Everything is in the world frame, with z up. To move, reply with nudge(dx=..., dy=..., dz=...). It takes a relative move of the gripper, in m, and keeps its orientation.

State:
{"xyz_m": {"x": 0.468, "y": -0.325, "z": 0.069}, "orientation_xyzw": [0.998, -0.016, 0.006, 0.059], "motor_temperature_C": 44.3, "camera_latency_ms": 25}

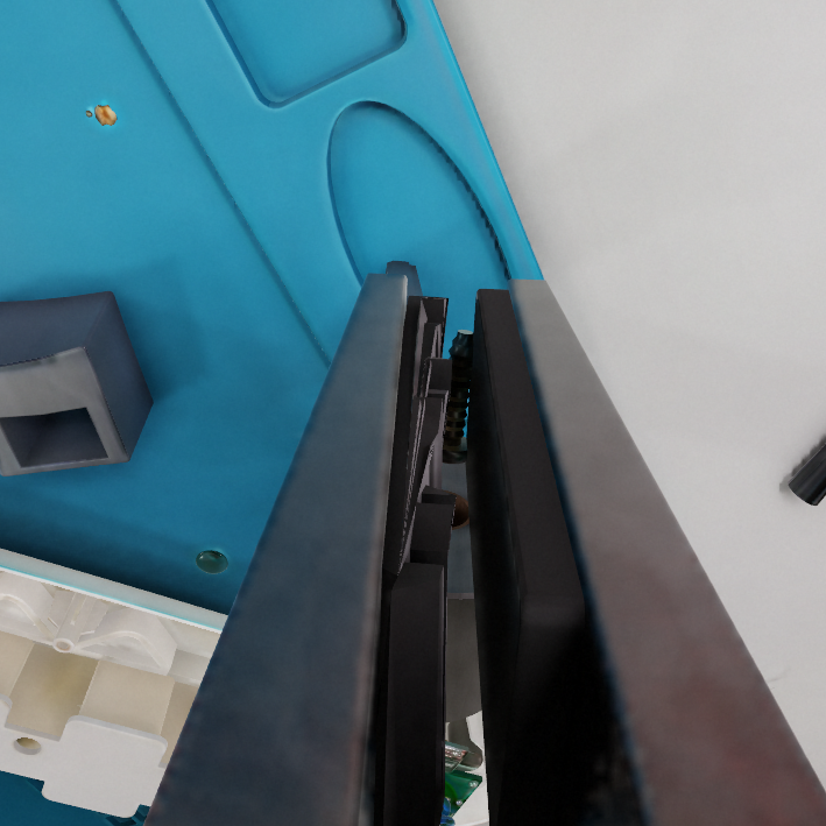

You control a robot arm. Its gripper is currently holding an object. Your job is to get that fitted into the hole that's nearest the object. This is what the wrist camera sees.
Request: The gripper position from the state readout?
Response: {"x": 0.468, "y": -0.325, "z": 0.069}
